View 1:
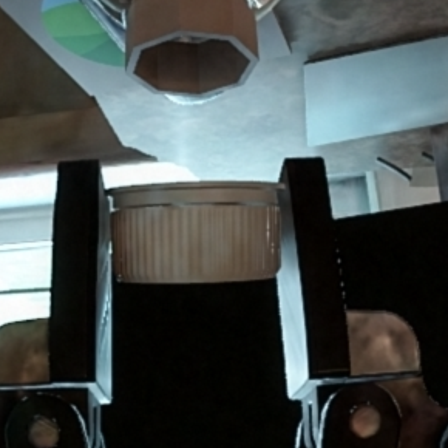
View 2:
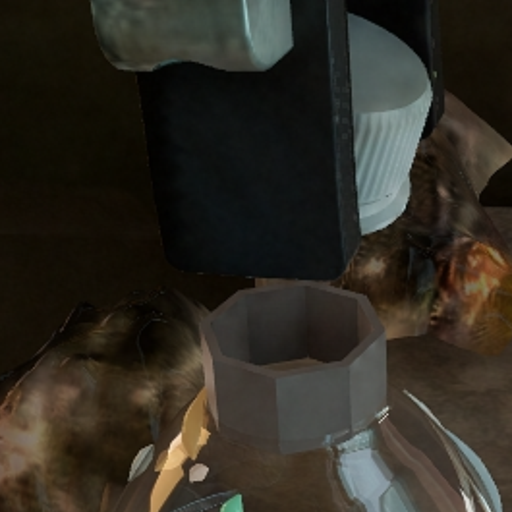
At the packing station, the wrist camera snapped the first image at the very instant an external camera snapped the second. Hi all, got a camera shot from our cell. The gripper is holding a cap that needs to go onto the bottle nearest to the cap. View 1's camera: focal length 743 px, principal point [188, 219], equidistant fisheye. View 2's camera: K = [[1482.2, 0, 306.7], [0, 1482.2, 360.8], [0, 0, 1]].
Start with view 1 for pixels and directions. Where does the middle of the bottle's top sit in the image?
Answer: [191, 66]

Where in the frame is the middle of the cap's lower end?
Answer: [194, 186]

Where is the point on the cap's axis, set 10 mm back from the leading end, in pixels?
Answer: [195, 245]

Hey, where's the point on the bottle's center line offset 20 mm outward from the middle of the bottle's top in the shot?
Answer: [194, 168]

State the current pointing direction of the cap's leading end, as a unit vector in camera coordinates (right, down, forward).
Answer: [-0.03, -1.00, 0.03]

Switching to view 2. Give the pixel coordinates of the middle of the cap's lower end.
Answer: [286, 166]

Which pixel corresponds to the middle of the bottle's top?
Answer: [291, 326]

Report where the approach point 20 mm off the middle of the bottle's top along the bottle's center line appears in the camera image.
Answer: [283, 187]

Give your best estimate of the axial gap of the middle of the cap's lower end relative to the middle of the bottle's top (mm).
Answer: 22.9

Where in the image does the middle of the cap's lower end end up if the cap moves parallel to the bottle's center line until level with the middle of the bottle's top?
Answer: [295, 327]

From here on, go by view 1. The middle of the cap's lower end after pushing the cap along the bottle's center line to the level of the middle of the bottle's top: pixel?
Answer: [190, 68]

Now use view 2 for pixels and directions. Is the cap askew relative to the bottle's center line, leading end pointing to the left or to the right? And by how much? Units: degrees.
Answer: 16° left

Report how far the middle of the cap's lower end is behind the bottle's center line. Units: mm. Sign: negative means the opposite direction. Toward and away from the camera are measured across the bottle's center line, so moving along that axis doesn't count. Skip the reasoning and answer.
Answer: -0.4

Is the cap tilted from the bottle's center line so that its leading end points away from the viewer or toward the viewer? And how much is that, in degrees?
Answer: 6° away

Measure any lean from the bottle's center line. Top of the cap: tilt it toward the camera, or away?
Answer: Away
